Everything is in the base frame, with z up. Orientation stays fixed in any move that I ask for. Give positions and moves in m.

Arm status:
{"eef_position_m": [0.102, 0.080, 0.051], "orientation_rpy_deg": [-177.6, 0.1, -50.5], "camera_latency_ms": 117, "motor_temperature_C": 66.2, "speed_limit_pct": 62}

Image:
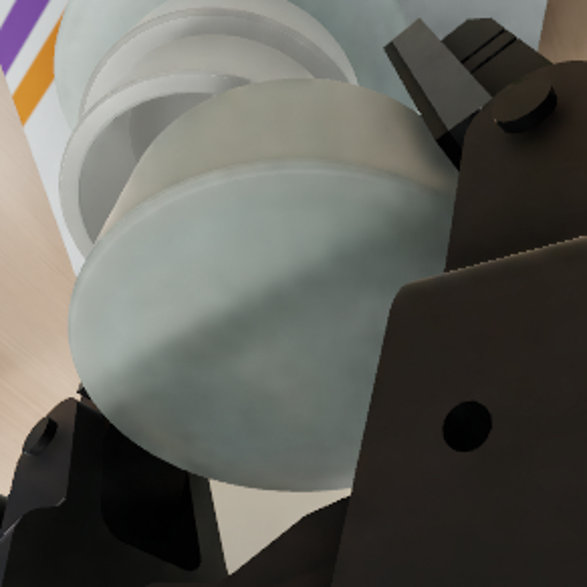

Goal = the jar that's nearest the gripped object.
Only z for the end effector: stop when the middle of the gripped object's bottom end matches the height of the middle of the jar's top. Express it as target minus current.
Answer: [0.000, 0.000, -0.002]
